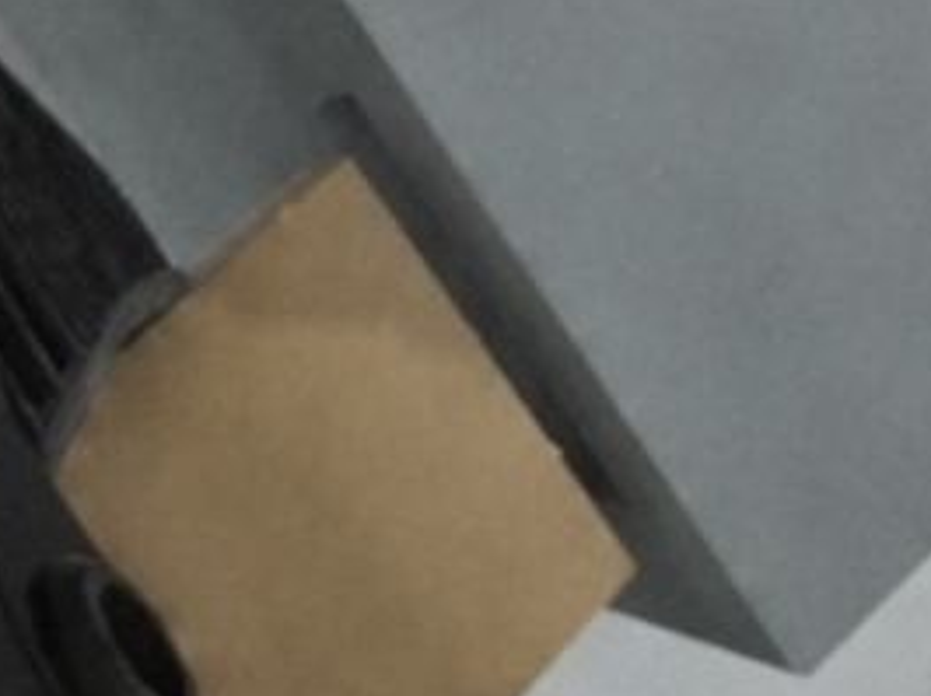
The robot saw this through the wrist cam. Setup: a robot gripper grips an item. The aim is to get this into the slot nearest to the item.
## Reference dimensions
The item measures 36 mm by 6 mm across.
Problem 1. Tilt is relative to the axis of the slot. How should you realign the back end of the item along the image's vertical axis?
Tilt it up
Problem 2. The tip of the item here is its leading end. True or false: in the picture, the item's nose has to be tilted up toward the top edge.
False
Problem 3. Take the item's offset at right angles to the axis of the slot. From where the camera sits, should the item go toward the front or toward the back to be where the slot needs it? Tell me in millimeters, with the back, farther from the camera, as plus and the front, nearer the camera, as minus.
+7 mm
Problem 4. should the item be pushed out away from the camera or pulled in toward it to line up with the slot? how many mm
pushed out away from the camera, 7 mm
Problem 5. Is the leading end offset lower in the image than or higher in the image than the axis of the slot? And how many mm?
Lower, 4 mm
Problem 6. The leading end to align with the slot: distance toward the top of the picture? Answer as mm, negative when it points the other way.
4
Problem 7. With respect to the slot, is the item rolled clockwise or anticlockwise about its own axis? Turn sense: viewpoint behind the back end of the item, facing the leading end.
Clockwise
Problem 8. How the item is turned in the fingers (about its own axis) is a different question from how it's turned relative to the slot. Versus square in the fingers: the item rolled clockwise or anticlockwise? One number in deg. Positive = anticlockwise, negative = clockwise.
0
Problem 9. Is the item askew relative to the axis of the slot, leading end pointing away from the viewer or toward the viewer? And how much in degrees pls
Away, 7 degrees
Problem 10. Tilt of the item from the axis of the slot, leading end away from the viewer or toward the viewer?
Away
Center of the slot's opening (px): (472, 305)
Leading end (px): (476, 369)
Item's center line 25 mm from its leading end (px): (219, 620)
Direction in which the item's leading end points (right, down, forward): [0.68, -0.61, 0.41]
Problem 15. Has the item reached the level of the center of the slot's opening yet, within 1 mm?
No
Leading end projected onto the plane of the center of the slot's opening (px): (530, 323)
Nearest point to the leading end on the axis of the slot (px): (421, 348)
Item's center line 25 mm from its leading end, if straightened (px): (196, 605)
